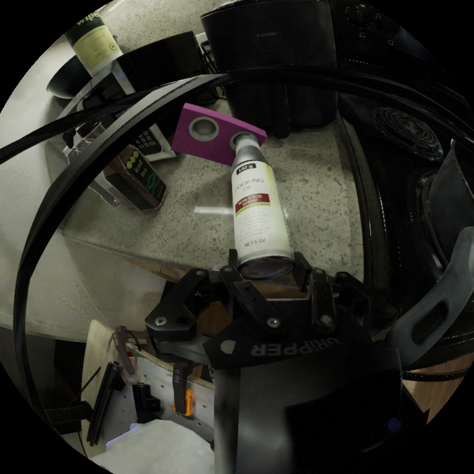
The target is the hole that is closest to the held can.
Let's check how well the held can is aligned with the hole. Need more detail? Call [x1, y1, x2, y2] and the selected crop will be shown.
[190, 110, 290, 210]
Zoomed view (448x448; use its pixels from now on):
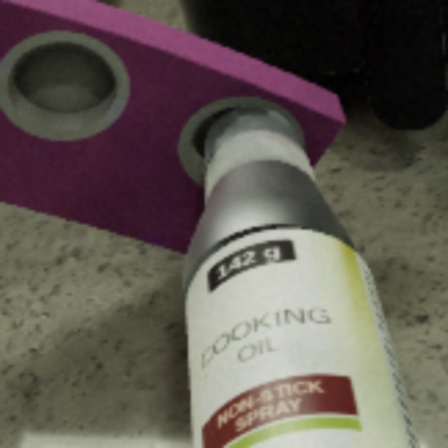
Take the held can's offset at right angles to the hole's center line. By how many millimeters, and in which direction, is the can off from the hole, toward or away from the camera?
1.9 mm toward the camera
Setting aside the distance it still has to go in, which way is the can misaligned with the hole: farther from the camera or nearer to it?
Nearer
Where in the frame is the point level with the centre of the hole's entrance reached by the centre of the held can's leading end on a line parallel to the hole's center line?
(251, 143)
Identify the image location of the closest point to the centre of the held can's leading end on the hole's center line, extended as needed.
(242, 150)
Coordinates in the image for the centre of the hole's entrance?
(241, 148)
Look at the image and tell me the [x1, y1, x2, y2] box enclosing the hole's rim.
[190, 106, 293, 187]
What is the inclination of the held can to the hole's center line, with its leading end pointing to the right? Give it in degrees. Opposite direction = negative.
-1
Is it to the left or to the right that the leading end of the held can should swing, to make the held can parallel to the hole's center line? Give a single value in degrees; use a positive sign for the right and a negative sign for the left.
1
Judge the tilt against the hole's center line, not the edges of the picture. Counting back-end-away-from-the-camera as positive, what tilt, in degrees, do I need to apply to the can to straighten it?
4 degrees
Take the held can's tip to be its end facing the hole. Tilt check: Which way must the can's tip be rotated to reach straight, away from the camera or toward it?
The tip must be rotated 4° toward the camera.
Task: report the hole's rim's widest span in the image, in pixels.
103 px
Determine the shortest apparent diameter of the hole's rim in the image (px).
81 px
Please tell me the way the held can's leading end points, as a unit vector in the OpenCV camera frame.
[-0.05, -0.86, 0.51]
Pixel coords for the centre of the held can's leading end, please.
(251, 144)
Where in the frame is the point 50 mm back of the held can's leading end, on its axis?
(265, 222)
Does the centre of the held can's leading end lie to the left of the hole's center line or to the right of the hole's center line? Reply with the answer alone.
Right
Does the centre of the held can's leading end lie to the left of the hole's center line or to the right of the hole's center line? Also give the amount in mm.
Right, 3.5 mm
